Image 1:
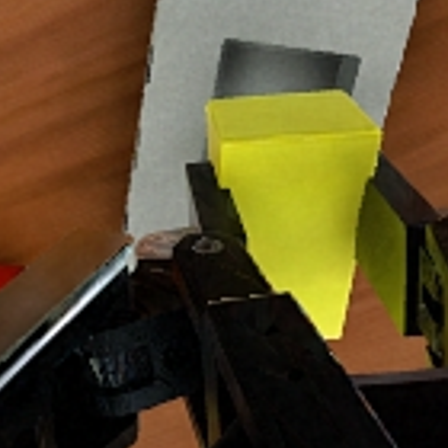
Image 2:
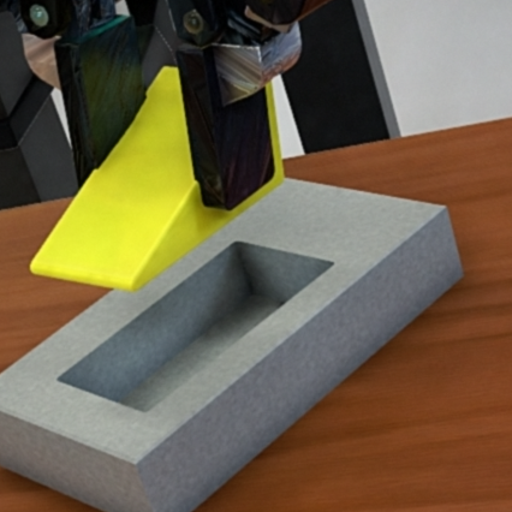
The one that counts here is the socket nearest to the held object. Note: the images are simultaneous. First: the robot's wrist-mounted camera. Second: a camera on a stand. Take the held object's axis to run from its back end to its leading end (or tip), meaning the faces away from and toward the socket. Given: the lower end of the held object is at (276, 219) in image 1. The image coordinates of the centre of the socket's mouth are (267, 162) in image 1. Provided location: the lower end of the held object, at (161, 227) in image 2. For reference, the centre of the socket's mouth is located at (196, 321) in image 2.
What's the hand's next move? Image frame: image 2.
Swing the held object's back end 8° to the left and 2° toward the viewer, pivoting on its leading end. Twist it 11° clockwise, as seen from its back end. Then guide it straight in.
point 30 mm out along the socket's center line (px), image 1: (281, 229)
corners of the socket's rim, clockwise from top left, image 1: (223, 37), (361, 56), (304, 272), (183, 254)
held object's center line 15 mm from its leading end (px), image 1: (291, 252)
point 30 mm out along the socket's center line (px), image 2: (158, 210)
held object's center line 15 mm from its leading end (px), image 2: (151, 166)
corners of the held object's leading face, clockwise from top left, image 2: (29, 276), (182, 169), (286, 181), (138, 296)
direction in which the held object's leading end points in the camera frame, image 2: [0.18, 0.89, 0.41]
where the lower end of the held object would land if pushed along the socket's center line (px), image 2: (193, 321)
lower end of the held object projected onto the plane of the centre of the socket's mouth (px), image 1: (265, 163)
